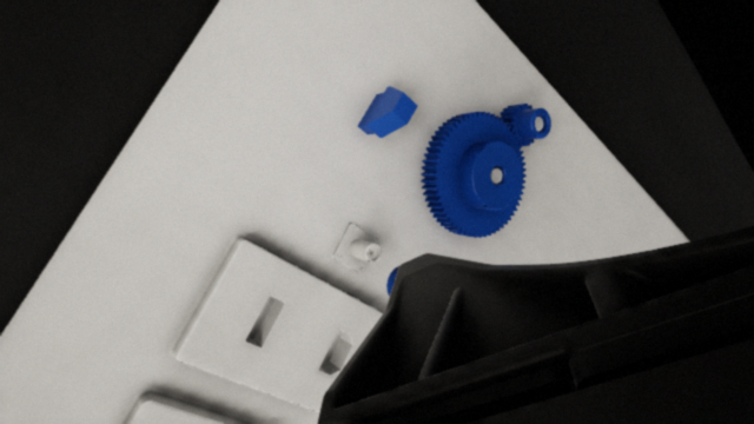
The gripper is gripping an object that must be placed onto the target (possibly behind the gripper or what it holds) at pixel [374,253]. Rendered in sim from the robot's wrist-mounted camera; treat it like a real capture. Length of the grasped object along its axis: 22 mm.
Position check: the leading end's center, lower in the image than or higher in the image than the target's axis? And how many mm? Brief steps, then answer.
Leading end at (402, 284), target at (374, 253)
Gap along the axis ≈ 32.2 mm
Pushed straight on, it lands at (357, 269)
Its miss has a component of 19.9 px down in the image
Scale that way ≈ 2.39 px/mm
Offset = 19.9 / 2.39 = 8.3 mm
Answer: 8.3 mm lower
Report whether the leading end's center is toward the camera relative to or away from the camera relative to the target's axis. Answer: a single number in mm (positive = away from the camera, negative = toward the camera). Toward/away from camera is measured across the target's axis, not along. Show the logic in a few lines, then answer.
Leading end at (402, 284), target at (374, 253)
Gap along the axis ≈ 32.2 mm
Pushed straight on, it lands at (357, 269)
Its miss has a component of 11.0 px toward the camera
Scale that way ≈ 2.01 px/mm
Offset = 11.0 / 2.01 = 5.5 mm
Answer: -5.5
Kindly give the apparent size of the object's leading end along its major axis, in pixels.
40
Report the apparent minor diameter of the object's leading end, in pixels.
31
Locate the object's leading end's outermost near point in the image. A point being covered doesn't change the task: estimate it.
(386, 279)
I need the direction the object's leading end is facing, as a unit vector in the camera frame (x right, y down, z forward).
[-0.55, -0.04, 0.83]
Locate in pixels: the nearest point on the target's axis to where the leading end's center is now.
(420, 265)
